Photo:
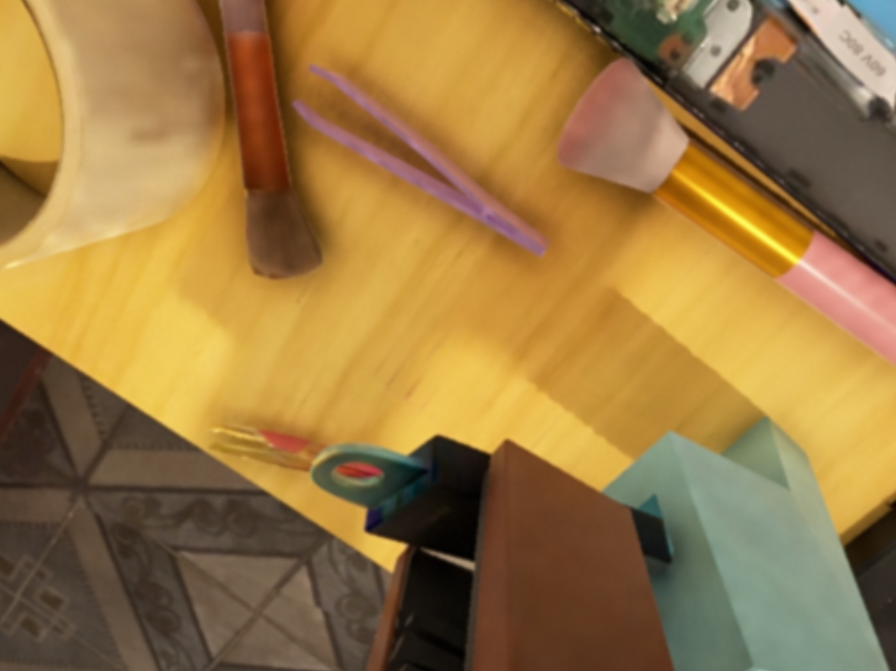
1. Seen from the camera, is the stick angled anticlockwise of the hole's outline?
No
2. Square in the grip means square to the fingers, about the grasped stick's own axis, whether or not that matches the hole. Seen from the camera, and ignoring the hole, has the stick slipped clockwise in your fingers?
Yes
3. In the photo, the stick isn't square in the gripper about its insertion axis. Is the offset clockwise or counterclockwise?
Clockwise
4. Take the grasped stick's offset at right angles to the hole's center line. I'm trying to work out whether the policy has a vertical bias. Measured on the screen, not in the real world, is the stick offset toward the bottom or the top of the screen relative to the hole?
Bottom
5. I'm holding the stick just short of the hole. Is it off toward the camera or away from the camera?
It's off toward the camera.
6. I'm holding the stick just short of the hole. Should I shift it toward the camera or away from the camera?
I should shift it away from the camera.
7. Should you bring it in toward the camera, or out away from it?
Out away from it
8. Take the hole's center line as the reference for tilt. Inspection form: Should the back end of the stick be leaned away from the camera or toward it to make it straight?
The back end should be leaned 1.6° away from the camera.
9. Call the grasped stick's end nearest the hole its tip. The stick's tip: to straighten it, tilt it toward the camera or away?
Toward, by 1.6°.
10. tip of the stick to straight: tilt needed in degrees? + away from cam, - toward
-1.6°
